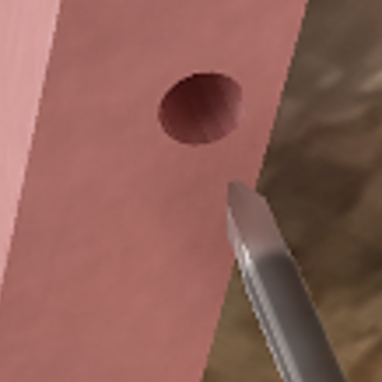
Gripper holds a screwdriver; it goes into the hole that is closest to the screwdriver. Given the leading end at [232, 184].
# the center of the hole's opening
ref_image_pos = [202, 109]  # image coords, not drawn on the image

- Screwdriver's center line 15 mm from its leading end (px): [273, 282]
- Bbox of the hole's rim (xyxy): [158, 72, 245, 145]
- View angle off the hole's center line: 39°
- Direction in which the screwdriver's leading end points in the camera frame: [-0.38, -0.71, 0.60]
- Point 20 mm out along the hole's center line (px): [258, 232]
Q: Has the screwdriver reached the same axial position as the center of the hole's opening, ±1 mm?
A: No
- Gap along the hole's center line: 8.5 mm
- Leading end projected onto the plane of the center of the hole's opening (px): [209, 133]
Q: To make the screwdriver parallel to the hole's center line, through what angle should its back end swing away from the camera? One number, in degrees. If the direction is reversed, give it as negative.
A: -1
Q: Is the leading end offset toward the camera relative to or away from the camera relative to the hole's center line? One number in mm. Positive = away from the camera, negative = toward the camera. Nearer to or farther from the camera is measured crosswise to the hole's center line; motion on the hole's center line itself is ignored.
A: 3.2
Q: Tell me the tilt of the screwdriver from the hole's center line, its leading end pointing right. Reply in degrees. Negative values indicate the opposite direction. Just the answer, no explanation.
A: 1
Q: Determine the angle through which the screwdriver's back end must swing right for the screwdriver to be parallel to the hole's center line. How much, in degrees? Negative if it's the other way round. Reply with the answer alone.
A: 1
